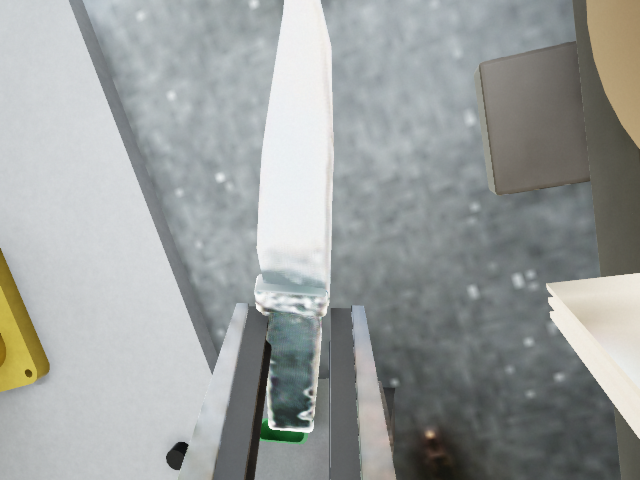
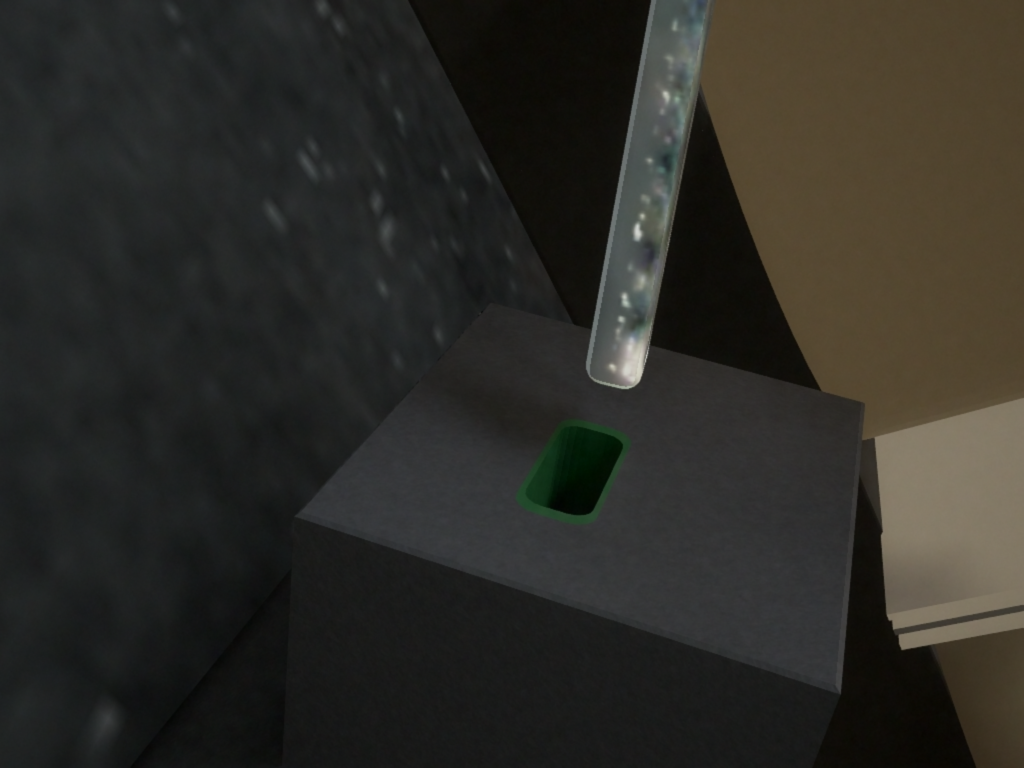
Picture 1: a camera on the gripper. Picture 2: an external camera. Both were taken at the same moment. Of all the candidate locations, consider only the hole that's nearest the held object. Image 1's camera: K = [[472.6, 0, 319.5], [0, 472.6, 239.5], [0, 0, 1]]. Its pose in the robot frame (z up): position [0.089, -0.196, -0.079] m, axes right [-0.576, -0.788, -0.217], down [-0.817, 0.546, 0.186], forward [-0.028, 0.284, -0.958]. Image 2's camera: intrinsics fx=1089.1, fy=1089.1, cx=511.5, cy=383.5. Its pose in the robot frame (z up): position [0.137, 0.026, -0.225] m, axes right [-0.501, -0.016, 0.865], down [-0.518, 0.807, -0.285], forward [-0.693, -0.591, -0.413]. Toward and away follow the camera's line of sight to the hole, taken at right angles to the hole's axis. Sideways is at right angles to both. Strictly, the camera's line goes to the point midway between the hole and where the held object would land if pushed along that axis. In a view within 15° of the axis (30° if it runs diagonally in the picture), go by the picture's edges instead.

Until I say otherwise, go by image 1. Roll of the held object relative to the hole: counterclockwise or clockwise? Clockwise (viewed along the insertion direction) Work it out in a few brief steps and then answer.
Across its leading end, its midline runs from [269, 423] to [313, 426]
Matched to the hole, that would run from [270, 420] to [312, 429]
So it's rolled about 6° counterclockwise
So: counterclockwise

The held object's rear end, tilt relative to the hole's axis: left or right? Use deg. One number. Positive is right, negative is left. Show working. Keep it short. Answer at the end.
Leading end at [291, 424]
50 mm back along its center line: [291, 368]
If it were straight, that would be at [261, 371]
The difference has a component of 27.2 px right
At about 2.49 px/mm, that's 27.2 / 2.49 = 10.9 mm
Its rear end leans asin(10.9 / 50) = 13° that way, so its leading end points left
So: 13

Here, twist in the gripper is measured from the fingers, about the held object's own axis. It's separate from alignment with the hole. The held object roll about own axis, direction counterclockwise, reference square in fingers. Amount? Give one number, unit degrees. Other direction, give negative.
-3

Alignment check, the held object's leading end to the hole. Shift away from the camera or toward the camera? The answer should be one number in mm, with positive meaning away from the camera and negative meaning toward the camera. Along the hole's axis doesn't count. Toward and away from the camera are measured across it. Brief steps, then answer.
Image 1: leading end at [291, 424], hole at [282, 431]
Image 2: leading end at [615, 375], hole at [576, 467]
Let g be the gap along the axis, d the offset away from image 1's camera, and s the offset to the right in image 1
s ≈ 5.3 mm
In image 1 it looks -0.2 mm out along the axis: 0.48 g + 0.88 d - 0.02 s = -0.2
In image 2 it looks 14.7 mm out along the axis: 0.84 g - 0.29 d + 0.46 s = 14.7
Solving: g = 12.3 mm, d = -6.8 mm
So: 6.8
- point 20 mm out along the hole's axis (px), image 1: [271, 413]
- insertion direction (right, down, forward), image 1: [0.21, 0.71, 0.68]
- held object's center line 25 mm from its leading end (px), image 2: [647, 208]
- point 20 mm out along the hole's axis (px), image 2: [600, 349]
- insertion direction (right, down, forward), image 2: [-0.14, 0.87, 0.48]
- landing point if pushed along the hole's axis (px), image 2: [601, 443]
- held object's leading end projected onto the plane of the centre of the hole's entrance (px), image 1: [297, 435]
